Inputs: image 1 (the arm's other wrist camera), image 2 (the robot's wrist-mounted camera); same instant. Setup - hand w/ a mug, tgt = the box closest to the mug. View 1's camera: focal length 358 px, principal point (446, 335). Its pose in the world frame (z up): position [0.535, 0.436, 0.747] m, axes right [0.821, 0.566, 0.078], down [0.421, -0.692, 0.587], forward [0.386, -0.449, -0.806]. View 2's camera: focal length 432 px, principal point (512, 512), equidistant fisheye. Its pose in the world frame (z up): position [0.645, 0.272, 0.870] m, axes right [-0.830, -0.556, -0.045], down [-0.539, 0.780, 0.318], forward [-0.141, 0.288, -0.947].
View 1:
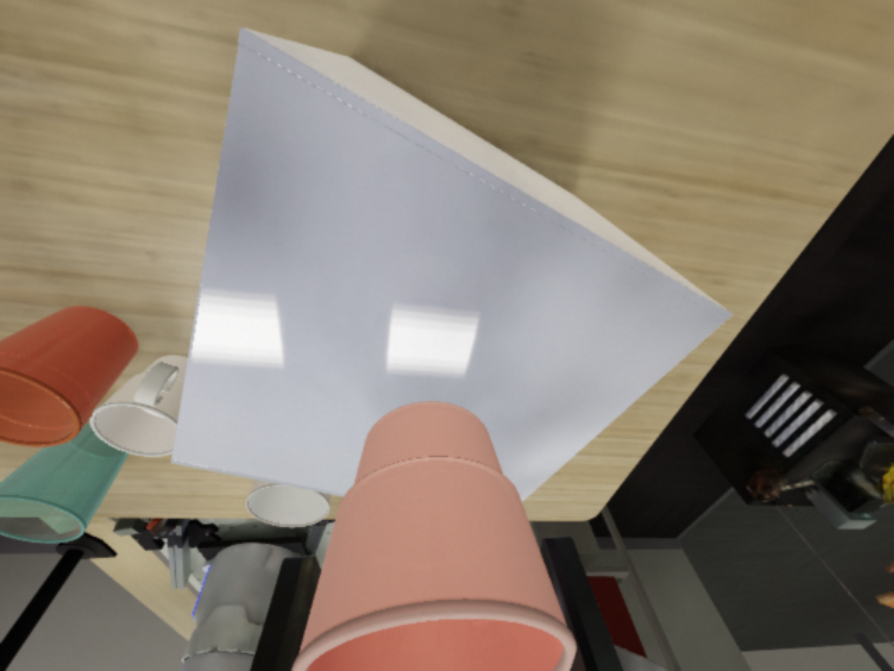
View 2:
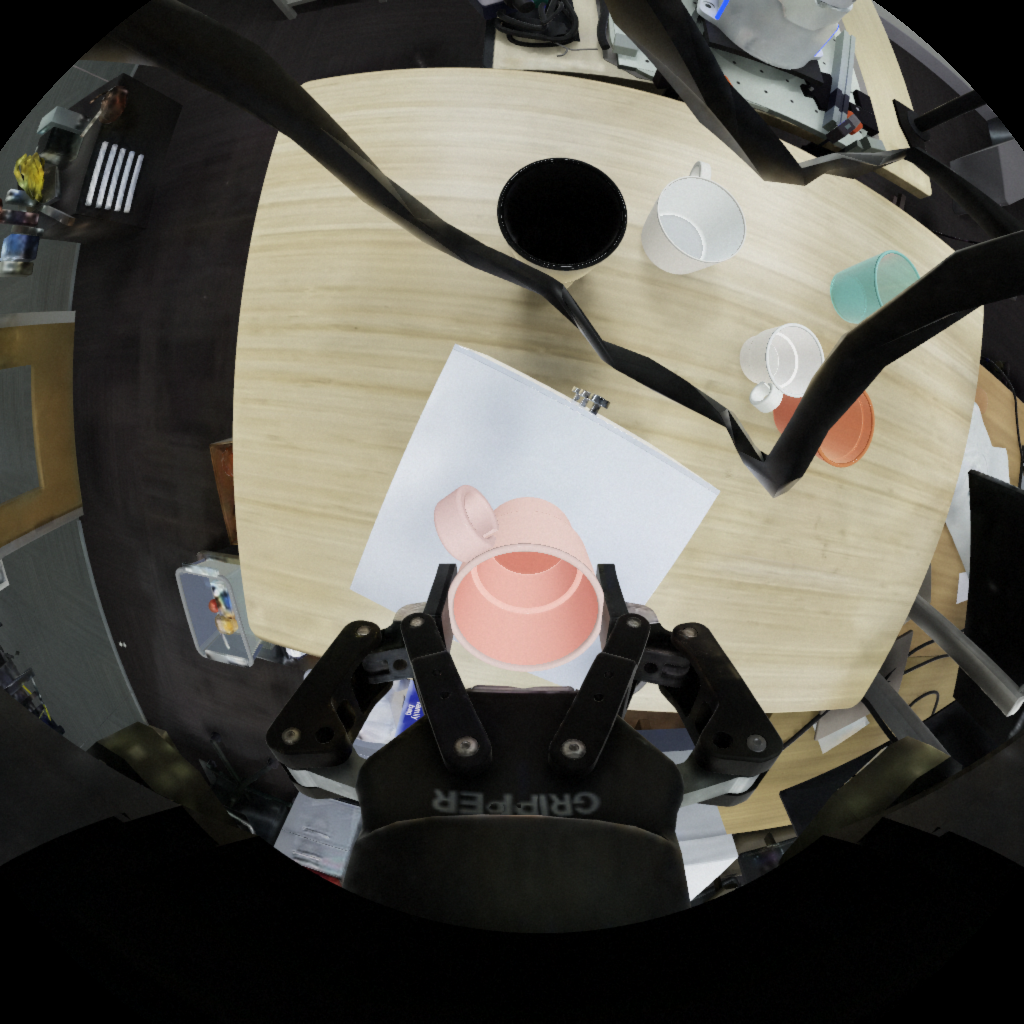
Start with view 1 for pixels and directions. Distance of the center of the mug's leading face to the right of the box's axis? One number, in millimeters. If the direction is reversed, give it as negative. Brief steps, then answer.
Leading end at (428, 446), box at (428, 395)
Gap along the axis ≈ 16.0 mm
Pushed straight on, it lands at (426, 414)
Its miss has a component of 2.6 px to the left
Scale that way ≈ 2.48 px/mm
Offset = 2.6 / 2.48 = 1.0 mm
Final answer: -1.0
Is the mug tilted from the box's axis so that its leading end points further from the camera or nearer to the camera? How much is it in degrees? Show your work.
Leading end at (428, 446)
50 mm back along its center line: (434, 596)
If it were straight, that would be at (434, 604)
The difference has a component of 6.8 px nearer to the camera
At about 1.43 px/mm, that's 6.8 / 1.43 = 4.8 mm
Its rear end leans asin(4.8 / 50) = 6° that way, so its leading end points further from the camera
Final answer: Further, 6°
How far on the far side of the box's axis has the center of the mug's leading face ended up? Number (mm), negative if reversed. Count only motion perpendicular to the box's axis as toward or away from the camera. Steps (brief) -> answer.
View 1: leading end at (428, 446), box at (428, 395)
View 2: leading end at (527, 537), box at (526, 545)
Let g be the gap along the axis, d the offset away from view 1's camera, and s the offset to the right in view 1
s ≈ -1.1 mm
In view 1 it looks 19.0 mm out along the axis: 0.71 g + 0.7 d = 19.0
In view 2 it looks -3.8 mm out along the axis: 0.39 g - 0.92 d + 0.03 s = -3.8
Solving: g = 16.0 mm, d = 10.9 mm
Final answer: 10.9
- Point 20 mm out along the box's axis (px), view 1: (430, 436)
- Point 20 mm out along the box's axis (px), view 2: (525, 559)
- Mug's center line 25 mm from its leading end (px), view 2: (527, 562)
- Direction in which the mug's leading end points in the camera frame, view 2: [0.05, -0.41, 0.91]
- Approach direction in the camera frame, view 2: [0.05, -0.32, 0.95]
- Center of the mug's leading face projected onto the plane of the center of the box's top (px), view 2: (528, 526)
